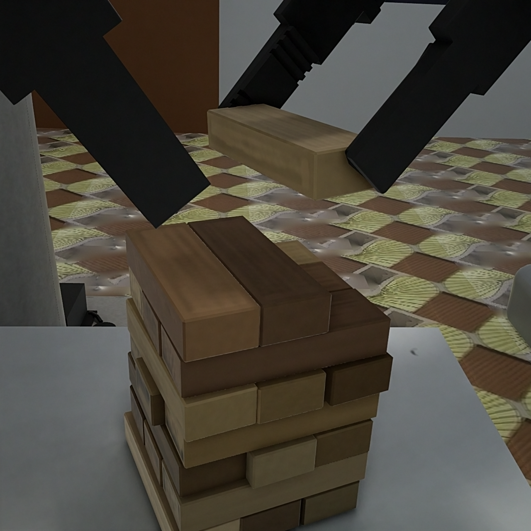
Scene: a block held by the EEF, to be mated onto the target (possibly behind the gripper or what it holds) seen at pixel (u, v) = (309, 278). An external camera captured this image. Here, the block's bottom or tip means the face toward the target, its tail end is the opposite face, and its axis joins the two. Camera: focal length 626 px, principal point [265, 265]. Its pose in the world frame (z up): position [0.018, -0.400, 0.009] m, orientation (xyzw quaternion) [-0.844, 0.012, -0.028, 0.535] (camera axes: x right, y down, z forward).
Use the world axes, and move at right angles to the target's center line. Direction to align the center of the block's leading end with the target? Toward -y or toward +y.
+y

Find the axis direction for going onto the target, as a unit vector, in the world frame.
[0.00, 0.00, -1.00]

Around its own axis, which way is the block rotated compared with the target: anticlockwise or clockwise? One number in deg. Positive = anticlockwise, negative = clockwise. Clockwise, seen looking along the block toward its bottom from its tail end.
6

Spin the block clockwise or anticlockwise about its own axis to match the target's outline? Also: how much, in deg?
6° clockwise

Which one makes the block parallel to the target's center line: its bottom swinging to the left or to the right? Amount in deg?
3° left

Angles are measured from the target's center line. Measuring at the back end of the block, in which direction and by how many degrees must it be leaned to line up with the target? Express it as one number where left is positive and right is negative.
-3°

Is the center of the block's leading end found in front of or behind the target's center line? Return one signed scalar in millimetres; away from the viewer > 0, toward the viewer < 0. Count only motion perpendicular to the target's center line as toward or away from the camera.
-3

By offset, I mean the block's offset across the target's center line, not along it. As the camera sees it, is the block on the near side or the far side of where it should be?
the near side
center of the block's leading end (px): [285, 165]
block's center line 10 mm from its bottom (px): [285, 134]
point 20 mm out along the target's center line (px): [313, 224]
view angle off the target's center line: 64°
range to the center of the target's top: 21.4 cm
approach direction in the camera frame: [-0.03, 0.90, 0.42]
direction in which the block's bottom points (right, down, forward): [0.01, 0.91, 0.42]
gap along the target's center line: 40 mm
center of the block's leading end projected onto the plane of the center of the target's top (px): [279, 280]
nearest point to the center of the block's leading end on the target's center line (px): [317, 165]
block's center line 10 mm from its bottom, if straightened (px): [286, 134]
